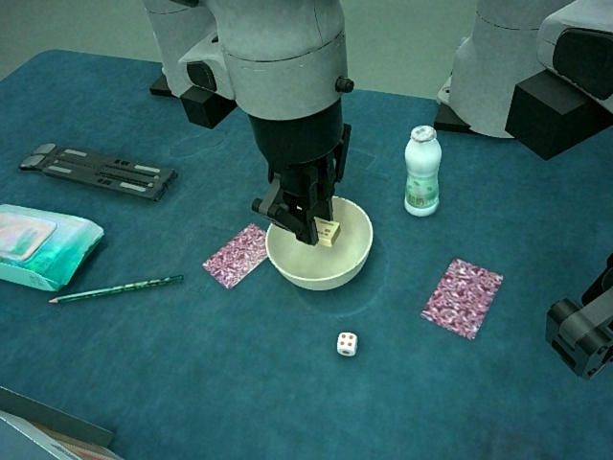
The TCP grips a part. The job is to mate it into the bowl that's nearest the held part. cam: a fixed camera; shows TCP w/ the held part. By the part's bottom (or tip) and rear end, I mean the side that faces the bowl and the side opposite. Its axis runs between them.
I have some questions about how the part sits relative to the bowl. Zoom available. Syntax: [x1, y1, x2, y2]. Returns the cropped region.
[200, 100, 410, 310]
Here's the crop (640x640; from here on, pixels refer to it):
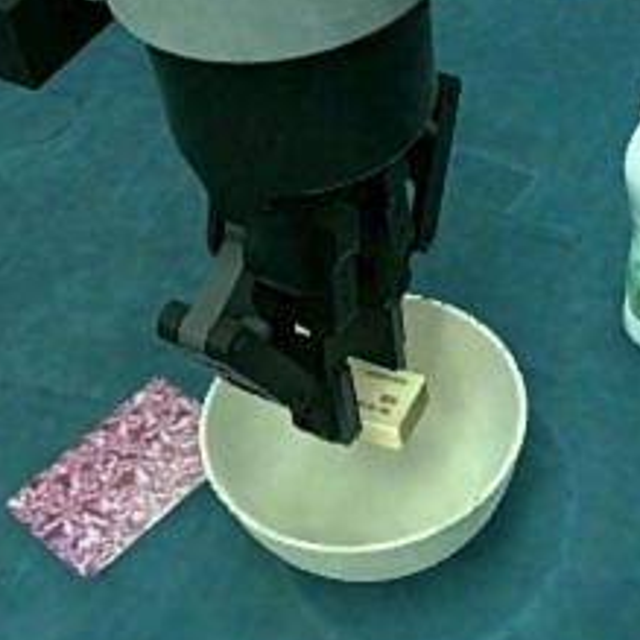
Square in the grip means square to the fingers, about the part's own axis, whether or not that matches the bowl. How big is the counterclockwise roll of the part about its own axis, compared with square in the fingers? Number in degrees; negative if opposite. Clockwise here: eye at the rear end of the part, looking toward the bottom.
6
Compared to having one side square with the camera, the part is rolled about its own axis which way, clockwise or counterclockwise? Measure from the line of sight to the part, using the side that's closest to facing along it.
Clockwise
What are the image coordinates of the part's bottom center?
x=361, y=411
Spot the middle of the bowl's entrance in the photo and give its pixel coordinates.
x=360, y=412
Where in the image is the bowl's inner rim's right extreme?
x=515, y=379
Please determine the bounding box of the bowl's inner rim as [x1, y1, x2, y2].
[205, 296, 518, 544]
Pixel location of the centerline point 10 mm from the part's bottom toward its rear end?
x=357, y=392
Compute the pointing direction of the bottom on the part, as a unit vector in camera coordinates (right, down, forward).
[0.16, 0.64, 0.75]
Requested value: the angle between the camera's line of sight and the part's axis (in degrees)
41
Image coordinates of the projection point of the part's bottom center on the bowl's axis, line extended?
x=359, y=408
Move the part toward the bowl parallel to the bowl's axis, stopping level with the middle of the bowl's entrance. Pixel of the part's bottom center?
x=362, y=414
